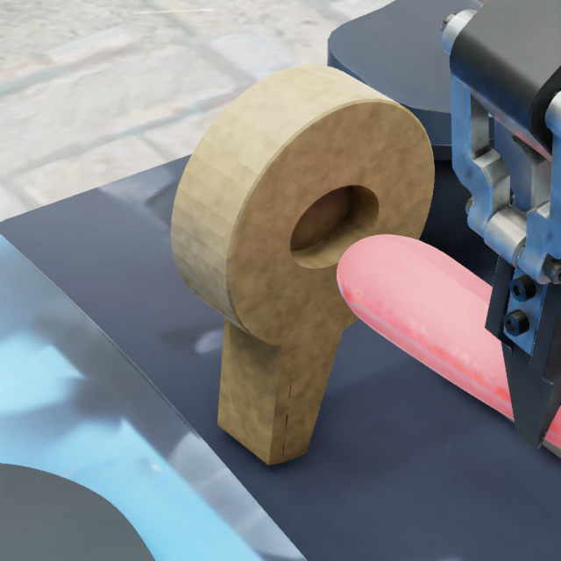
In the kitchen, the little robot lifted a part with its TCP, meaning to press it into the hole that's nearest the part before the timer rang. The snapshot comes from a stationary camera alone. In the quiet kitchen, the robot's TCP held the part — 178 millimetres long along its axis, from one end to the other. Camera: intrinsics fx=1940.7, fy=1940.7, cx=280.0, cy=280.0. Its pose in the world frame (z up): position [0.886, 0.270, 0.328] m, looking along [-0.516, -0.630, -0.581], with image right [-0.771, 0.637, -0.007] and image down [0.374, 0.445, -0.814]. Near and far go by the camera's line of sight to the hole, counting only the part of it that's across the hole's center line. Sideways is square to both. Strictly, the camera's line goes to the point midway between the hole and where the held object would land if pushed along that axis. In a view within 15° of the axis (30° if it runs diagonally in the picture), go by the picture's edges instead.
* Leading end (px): (360, 258)
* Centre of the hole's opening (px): (335, 227)
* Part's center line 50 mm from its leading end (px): (491, 340)
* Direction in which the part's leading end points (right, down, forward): [-0.63, -0.42, 0.66]
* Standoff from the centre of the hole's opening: 10.5 mm
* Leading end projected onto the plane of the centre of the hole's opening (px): (334, 241)
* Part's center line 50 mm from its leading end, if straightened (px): (492, 346)
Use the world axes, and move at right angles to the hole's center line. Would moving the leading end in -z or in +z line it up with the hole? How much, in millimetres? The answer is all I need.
+z, 4.7 mm
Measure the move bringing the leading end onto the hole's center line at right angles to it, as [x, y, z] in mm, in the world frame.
[-0.1, 0.0, 4.7]
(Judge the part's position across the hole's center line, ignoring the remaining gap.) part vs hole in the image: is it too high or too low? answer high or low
low
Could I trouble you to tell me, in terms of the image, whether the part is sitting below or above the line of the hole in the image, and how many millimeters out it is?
Below, 3.4 mm
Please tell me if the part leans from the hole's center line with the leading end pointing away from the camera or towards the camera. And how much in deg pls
Away, 2 deg
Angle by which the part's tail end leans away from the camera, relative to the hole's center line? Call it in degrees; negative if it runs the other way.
-2
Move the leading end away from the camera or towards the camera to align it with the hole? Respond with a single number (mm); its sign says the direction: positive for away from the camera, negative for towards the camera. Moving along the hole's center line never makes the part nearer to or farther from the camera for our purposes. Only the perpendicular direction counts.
-3.3
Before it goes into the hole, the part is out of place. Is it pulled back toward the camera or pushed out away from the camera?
Pushed out
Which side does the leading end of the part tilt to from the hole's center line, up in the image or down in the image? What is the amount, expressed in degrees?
Down, 1 deg
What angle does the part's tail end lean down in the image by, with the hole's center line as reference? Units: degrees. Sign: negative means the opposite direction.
-1
